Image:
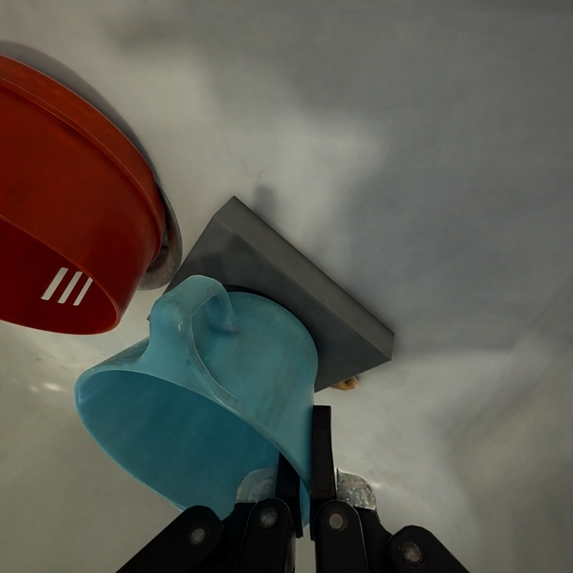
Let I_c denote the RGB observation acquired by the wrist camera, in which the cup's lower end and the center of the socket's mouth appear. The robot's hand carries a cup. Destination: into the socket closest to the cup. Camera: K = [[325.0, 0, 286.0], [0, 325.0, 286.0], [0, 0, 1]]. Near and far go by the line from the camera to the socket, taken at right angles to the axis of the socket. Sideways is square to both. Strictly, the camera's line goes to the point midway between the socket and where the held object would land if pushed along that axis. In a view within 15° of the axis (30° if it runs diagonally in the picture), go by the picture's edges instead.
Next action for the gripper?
Swing the cup's rear end 2° right and 5° away from the camera, pivoting on its leading end. Shift the cup 0.005 m left and 0.004 m away from the camera. Then slide it straight in.
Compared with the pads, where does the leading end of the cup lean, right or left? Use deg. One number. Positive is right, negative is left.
14
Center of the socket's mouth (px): (249, 337)
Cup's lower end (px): (256, 343)
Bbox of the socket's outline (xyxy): [189, 284, 314, 380]
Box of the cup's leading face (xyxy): [200, 290, 317, 387]
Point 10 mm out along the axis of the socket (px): (241, 351)
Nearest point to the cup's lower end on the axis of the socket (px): (246, 343)
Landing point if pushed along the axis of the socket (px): (259, 337)
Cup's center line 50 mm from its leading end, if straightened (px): (209, 432)
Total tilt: 6°
